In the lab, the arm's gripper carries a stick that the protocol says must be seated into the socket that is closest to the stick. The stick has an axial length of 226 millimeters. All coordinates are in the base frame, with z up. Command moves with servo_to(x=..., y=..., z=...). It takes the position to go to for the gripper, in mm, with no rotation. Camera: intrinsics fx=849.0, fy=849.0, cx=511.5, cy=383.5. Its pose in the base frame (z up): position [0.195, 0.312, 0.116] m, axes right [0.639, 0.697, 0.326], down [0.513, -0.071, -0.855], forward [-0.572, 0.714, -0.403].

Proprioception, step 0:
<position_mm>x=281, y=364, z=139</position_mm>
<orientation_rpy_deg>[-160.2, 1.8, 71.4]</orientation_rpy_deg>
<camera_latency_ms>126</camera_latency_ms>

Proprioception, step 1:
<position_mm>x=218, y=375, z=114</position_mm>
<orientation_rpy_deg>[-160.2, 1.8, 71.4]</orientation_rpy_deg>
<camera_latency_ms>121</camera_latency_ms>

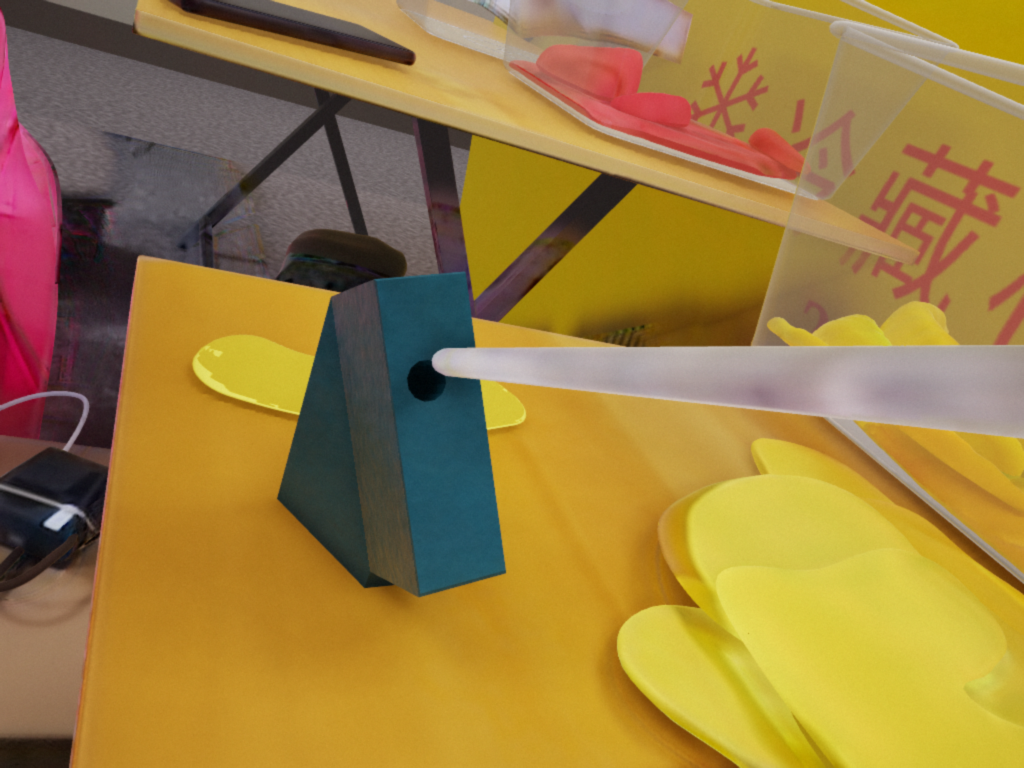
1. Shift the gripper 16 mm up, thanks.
servo_to(x=218, y=375, z=130)
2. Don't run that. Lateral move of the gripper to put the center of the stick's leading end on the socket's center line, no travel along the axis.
servo_to(x=219, y=373, z=111)
